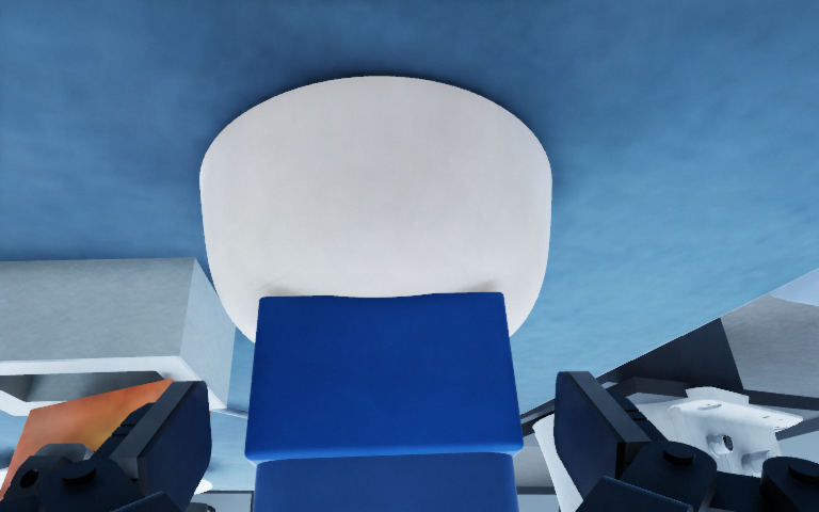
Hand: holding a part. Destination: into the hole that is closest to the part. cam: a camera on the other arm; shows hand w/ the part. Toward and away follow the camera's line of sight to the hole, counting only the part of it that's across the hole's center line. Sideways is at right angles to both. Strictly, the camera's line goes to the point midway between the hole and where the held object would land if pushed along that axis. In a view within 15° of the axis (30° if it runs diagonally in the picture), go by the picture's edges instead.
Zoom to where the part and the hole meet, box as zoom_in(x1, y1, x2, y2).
zoom_in(0, 122, 390, 512)
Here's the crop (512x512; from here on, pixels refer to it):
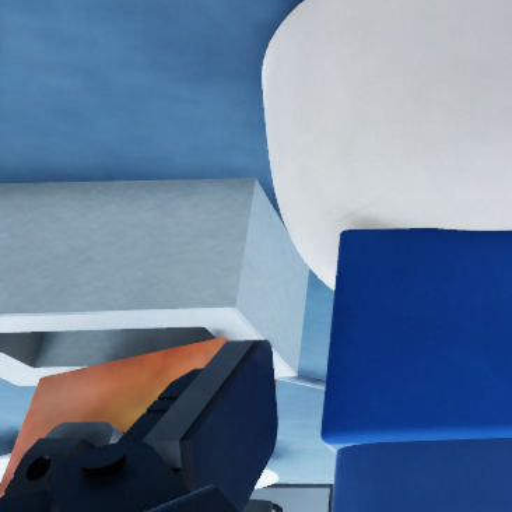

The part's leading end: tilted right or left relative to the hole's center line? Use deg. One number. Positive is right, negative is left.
3.2

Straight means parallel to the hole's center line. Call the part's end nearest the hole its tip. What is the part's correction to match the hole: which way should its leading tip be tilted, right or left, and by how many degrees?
Left, 3.2 degrees

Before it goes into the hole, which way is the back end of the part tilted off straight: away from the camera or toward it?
The back end is tilted 12.2° toward the camera.

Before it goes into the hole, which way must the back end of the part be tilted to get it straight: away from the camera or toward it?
The back end must be tilted 12.2° away from the camera.

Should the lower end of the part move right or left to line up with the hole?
Left

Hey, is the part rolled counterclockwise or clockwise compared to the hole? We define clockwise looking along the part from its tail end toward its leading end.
Counterclockwise

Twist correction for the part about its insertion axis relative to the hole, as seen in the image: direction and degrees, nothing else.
clockwise 15.2°

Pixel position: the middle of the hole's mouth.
x=113, y=348

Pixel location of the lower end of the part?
x=161, y=379

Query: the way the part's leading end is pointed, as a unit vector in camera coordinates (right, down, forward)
[-0.09, -0.74, 0.66]

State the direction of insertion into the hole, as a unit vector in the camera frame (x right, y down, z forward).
[-0.04, -0.87, 0.49]

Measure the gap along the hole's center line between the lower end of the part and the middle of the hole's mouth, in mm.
8.1

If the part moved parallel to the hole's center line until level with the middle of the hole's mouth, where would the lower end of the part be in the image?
x=167, y=354
